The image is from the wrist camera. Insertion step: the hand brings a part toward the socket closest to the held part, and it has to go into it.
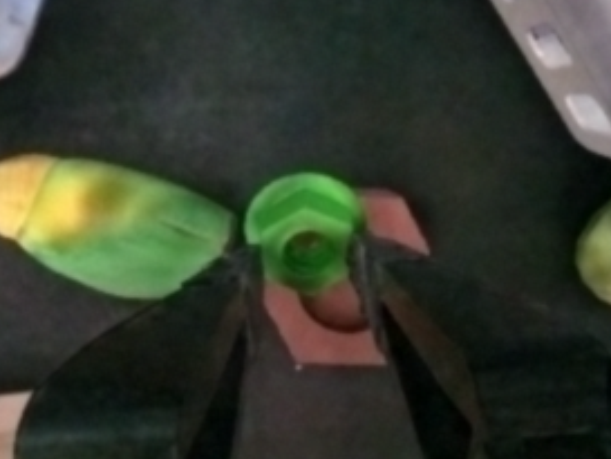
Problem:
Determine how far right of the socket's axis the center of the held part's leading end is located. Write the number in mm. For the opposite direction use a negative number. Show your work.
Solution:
Leading end at (306, 227), socket at (349, 281)
Gap along the axis ≈ 23.7 mm
Pushed straight in, it lands at (305, 216)
Its miss has a component of 44.5 px left
Scale that way ≈ 3.14 px/mm
Offset = 44.5 / 3.14 = 14.2 mm
=> -14.2
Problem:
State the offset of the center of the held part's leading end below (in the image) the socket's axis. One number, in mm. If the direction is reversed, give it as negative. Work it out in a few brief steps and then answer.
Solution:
Leading end at (306, 227), socket at (349, 281)
Gap along the axis ≈ 23.7 mm
Pushed straight in, it lands at (305, 216)
Its miss has a component of 65.6 px up in the image
Scale that way ≈ 3.11 px/mm
Offset = 65.6 / 3.11 = 21.1 mm
=> -21.1
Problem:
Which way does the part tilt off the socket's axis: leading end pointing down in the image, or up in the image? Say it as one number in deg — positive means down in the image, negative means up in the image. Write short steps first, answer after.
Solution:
Leading end at (306, 227)
10 mm back along its center line: (307, 246)
If it were straight, that would be at (306, 233)
The difference has a component of 13.9 px down in the image
At about 3.84 px/mm, that's 13.9 / 3.84 = 3.6 mm
Its tail end leans asin(3.6 / 10) = 21° that way, so its leading end points up in the image
=> -21
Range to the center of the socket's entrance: 18.4 cm
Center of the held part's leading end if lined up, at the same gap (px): (357, 302)
